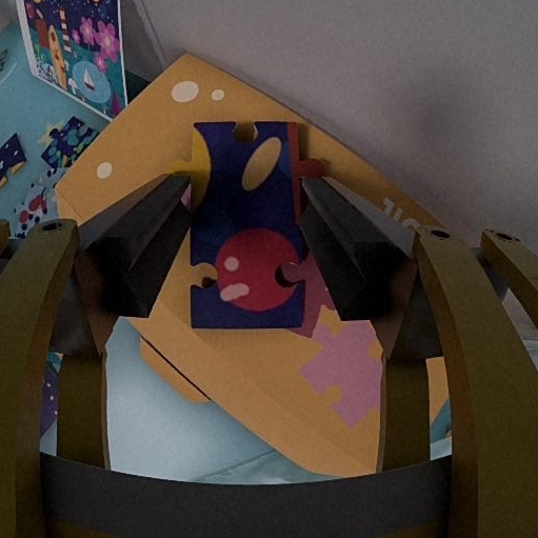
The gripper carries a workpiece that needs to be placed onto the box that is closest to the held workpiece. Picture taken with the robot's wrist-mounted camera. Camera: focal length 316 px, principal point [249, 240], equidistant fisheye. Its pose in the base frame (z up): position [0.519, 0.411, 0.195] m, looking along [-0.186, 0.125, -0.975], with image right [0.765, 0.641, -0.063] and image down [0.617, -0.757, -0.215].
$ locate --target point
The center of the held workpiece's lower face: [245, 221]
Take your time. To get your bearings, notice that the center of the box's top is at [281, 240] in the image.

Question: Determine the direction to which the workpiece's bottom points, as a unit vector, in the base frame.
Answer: [-0.15, 0.07, -0.99]
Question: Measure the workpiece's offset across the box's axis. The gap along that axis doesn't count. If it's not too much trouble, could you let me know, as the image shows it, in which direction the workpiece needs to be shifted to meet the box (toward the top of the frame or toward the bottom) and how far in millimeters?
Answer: Toward the bottom of the frame, 6.5 mm
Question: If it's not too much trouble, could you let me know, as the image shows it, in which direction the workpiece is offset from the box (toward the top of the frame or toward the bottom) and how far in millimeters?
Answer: Toward the top of the frame, 6.5 mm
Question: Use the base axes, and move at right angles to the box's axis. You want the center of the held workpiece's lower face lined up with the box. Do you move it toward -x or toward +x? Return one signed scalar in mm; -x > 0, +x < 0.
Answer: -15.7
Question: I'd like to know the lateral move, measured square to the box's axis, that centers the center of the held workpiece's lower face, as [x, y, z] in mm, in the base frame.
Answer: [15.7, 4.6, 0.0]
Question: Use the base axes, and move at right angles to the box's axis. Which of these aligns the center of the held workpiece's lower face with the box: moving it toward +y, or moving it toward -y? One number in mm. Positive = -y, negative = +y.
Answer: -4.6
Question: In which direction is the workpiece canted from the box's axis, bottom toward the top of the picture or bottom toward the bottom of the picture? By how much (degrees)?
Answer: 8° up
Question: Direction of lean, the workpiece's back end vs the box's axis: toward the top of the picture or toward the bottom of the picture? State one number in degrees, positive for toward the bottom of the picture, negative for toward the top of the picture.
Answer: 8
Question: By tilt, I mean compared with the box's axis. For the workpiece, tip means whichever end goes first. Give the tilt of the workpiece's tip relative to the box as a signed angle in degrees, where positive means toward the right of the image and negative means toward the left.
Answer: -4°
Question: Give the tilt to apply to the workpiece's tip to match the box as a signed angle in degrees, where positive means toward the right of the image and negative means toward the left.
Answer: +4°
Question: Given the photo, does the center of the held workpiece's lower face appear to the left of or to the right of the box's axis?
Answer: Left
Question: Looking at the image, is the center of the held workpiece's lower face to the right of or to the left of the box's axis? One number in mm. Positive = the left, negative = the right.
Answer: 15.0
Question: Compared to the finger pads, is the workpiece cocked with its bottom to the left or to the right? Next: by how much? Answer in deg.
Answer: Can't tell exactly from this view: probably between 36° left and 15° right. A closer look or another angle would help.
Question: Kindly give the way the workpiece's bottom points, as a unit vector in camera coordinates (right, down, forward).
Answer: [-0.01, 0.07, 1.00]
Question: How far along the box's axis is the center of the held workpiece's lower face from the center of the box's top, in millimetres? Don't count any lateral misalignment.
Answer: Unclear when looking along the axis: probably 2 to 17 mm. A look from the side would settle it.
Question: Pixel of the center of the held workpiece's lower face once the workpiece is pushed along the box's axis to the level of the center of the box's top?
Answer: [246, 226]
